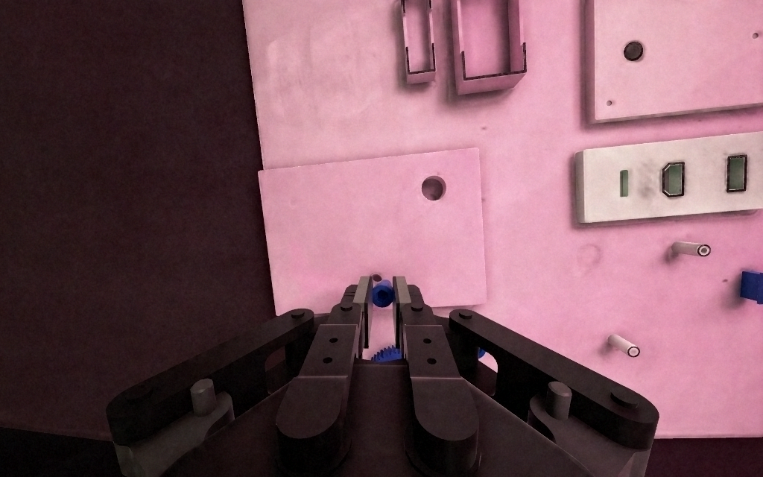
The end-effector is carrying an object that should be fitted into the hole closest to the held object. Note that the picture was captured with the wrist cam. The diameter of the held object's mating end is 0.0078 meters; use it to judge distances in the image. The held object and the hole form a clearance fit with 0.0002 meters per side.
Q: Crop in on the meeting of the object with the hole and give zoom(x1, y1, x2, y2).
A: zoom(340, 240, 440, 340)
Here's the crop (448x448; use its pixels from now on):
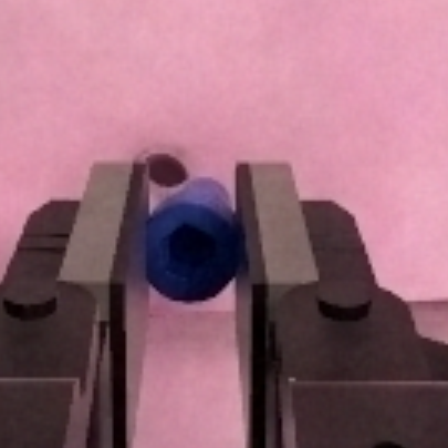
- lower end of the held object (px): (204,204)
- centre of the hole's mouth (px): (160,181)
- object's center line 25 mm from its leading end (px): (189,250)
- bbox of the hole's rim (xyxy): [134, 154, 187, 208]
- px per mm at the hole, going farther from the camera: 6.3
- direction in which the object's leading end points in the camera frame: [0.09, -0.05, 0.99]
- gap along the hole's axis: 15 mm
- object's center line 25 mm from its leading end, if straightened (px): (191,260)
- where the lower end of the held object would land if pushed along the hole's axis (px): (210,177)
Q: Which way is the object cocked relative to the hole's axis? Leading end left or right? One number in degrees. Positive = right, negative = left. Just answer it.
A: 1
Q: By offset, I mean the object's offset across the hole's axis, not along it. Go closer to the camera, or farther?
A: Farther.
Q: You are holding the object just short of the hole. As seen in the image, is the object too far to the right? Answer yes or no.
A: Yes
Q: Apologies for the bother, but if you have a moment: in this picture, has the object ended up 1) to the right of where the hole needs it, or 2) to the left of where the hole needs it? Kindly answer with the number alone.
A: 1
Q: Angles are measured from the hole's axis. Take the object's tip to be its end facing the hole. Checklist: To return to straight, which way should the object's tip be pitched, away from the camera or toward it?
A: The tip should be pitched 3° toward the camera.
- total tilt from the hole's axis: 3 degrees
